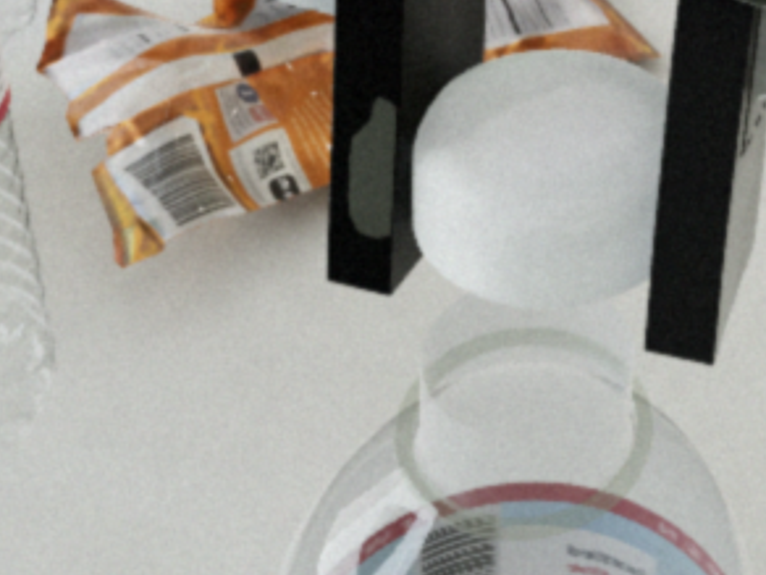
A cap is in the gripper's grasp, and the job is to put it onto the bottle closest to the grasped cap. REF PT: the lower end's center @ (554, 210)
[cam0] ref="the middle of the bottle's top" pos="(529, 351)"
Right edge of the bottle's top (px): (636, 350)
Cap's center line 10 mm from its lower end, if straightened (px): (558, 131)
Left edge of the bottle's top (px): (419, 352)
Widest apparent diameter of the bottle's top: 216 px
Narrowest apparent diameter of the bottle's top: 161 px

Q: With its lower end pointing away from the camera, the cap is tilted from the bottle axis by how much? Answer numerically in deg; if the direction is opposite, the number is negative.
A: 1
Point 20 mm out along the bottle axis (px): (535, 198)

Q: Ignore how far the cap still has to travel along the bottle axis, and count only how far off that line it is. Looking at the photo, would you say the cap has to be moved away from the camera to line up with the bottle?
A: No

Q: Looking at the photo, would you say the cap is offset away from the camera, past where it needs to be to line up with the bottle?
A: Yes
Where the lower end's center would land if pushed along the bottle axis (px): (548, 323)

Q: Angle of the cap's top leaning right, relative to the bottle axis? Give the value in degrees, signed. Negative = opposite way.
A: -1

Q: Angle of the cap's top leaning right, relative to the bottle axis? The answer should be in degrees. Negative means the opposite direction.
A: -1

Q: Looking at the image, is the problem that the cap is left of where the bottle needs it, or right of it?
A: It's right of it.

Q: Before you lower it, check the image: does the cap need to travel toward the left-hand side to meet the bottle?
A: Yes
